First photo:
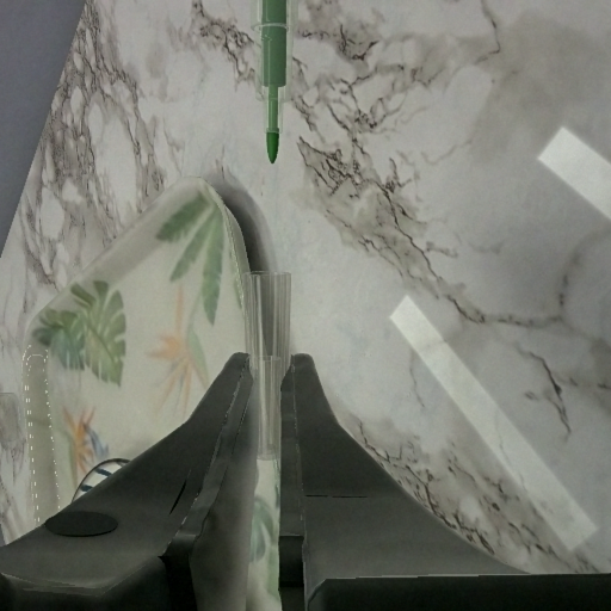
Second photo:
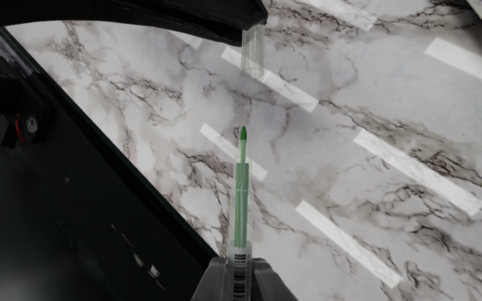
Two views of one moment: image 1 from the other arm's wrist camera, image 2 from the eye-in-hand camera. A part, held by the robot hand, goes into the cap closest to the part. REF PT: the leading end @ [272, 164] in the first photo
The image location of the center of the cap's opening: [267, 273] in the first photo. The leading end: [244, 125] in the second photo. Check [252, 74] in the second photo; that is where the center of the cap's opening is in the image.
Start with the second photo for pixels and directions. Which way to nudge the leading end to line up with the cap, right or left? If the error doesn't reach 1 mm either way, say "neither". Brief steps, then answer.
Leading end at [244, 125], cap at [252, 74]
Gap along the axis ≈ 23.2 mm
Pushed straight in, it lands at [245, 74]
Its miss has a component of 7.1 px left
Scale that way ≈ 2.28 px/mm
Offset = 7.1 / 2.28 = 3.1 mm
=> right
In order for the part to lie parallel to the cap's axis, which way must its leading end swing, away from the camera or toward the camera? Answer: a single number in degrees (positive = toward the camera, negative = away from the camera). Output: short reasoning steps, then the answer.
If it were straight, the part would be seen about 77° from end-on
It's seen about 78° from end-on
Its tail end leans 78 - 77 = 1° away from the camera, so its leading end points toward the camera
=> -1
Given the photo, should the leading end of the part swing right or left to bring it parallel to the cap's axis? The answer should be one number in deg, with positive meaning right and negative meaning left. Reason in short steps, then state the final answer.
Leading end at [244, 125]
50 mm back along its center line: [240, 247]
If it were straight, that would be at [241, 247]
The difference has a component of 0.9 px left
At about 2.48 px/mm, that's 0.9 / 2.48 = 0.4 mm
Its tail end leans asin(0.4 / 50) = 0° that way
=> 0
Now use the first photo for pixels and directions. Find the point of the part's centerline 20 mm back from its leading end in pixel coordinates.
[273, 64]
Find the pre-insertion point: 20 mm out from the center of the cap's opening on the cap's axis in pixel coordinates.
[267, 180]
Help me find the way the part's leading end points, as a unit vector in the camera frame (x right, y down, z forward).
[-0.02, 0.99, 0.13]
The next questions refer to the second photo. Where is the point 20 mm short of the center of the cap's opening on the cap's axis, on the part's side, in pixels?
[251, 118]
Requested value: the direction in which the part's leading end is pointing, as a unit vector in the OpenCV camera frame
[0.03, -0.99, 0.10]
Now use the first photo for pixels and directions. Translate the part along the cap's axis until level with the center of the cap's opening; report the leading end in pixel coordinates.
[272, 274]
